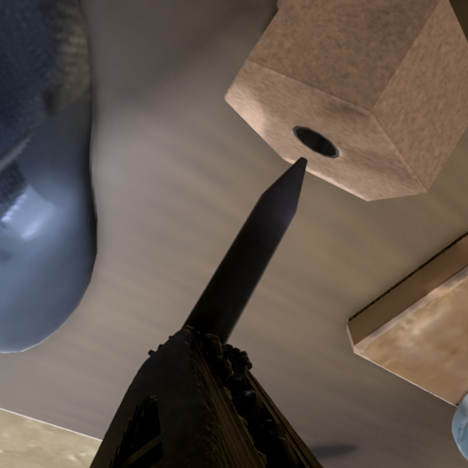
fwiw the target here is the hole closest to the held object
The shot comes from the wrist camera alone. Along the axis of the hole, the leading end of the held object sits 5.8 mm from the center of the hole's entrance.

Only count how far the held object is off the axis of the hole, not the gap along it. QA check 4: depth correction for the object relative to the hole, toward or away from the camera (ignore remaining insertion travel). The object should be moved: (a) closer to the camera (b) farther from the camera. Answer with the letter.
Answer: b

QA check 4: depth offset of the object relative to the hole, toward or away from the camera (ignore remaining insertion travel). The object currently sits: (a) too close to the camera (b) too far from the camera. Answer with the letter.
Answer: a

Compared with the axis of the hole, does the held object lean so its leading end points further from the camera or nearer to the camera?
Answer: further

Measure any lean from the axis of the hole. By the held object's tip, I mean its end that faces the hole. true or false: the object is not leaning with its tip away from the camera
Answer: false
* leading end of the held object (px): (303, 159)
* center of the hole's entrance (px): (315, 142)
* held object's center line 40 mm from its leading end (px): (218, 310)
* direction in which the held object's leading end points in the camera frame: [0.49, -0.84, 0.23]
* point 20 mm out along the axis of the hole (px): (271, 212)
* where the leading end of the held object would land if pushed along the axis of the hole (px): (316, 138)
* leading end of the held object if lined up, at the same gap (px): (302, 162)
